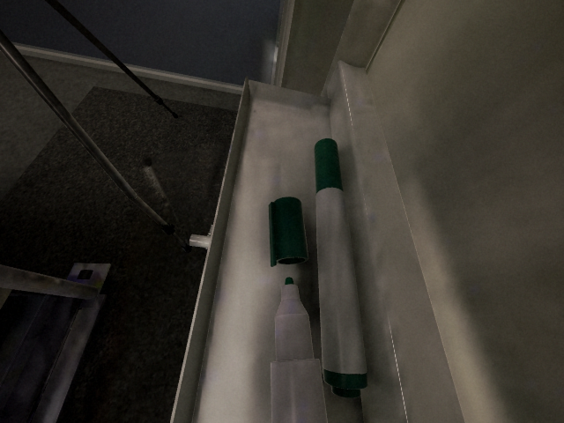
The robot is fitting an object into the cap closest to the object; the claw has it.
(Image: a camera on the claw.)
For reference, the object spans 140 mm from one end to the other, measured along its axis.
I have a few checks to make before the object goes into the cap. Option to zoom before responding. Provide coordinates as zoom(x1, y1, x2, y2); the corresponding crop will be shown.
zoom(210, 240, 350, 380)
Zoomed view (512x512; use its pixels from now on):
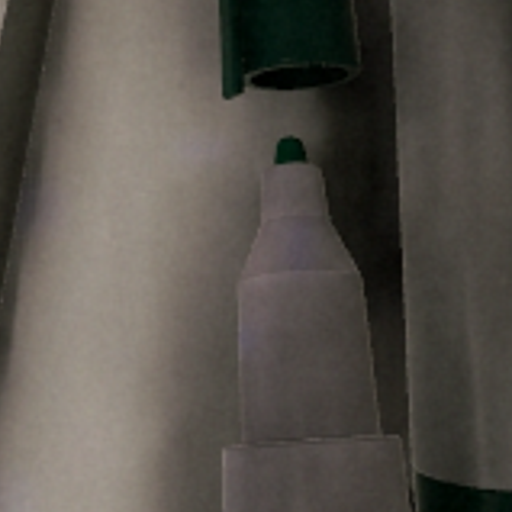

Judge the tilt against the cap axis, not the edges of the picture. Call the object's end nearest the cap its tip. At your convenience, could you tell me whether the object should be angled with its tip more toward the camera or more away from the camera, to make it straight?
Toward

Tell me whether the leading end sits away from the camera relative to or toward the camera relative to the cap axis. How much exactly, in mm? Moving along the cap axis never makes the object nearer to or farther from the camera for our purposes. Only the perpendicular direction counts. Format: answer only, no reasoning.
Toward, 8.7 mm

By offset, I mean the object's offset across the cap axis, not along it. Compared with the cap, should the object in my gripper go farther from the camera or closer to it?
It should go farther from the camera.

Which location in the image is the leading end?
[289, 137]

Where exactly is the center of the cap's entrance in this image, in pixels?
[299, 77]

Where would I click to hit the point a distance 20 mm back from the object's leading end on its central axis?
[302, 324]

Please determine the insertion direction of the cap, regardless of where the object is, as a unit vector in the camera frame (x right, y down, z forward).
[-0.06, -0.89, 0.45]

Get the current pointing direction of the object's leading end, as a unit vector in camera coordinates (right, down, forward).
[-0.05, -0.79, 0.61]

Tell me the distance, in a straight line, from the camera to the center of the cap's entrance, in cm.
10.5 cm

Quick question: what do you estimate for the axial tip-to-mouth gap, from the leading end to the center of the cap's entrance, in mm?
9.2 mm

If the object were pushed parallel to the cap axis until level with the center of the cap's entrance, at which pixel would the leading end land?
[283, 63]

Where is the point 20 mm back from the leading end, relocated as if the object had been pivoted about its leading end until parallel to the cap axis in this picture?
[303, 325]
